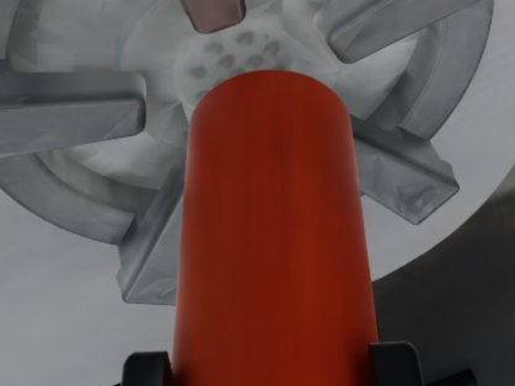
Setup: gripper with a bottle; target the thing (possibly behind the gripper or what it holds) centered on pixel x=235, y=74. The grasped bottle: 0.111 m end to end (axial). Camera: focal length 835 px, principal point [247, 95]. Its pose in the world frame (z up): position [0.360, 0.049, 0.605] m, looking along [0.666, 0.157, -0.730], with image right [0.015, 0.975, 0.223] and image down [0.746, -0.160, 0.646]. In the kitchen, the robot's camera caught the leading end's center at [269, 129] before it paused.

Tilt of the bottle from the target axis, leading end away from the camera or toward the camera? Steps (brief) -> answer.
If it were straight, the bottle would be seen about 46° from end-on
It's seen about 42° from end-on
Its tail end leans 46 - 42 = 4° toward the camera, so its leading end points away from the camera
So: away

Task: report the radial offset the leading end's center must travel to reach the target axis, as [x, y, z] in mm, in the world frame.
[-0.8, -3.5, 0.0]

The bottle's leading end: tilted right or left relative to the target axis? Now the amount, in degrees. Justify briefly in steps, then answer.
Leading end at [269, 129]
50 mm back along its center line: [275, 320]
If it were straight, that would be at [338, 319]
The difference has a component of 59.6 px left
At about 5.65 px/mm, that's 59.6 / 5.65 = 10.5 mm
Its tail end leans asin(10.5 / 50) = 12° that way, so its leading end points right
So: right, 12°

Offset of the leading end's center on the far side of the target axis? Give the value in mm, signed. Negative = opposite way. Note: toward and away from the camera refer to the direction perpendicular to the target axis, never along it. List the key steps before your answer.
Leading end at [269, 129], target at [235, 74]
Gap along the axis ≈ 19.3 mm
Pushed straight on, it lands at [250, 74]
Its miss has a component of 4.9 px away from the camera
Scale that way ≈ 3.14 px/mm
Offset = 4.9 / 3.14 = 1.6 mm
So: 1.6

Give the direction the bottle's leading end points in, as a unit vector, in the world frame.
[0.03, 0.22, -0.97]

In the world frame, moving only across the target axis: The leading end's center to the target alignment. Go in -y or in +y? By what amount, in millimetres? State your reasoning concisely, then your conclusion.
Move right ≈ -3.2 mm, along [-0.23, 0.97, 0.00]
Move away from the camera ≈ -1.6 mm, along [0.97, 0.23, 0.00]
y: -3.2 × 0.97 + -1.6 × 0.23 = -3.5 mm
So: -y, 3.5 mm

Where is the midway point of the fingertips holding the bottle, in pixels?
[273, 380]

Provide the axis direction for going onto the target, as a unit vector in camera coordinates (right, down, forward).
[-0.22, -0.65, 0.73]

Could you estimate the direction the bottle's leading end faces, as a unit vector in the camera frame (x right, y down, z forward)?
[0.00, -0.64, 0.77]

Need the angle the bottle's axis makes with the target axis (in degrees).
13°
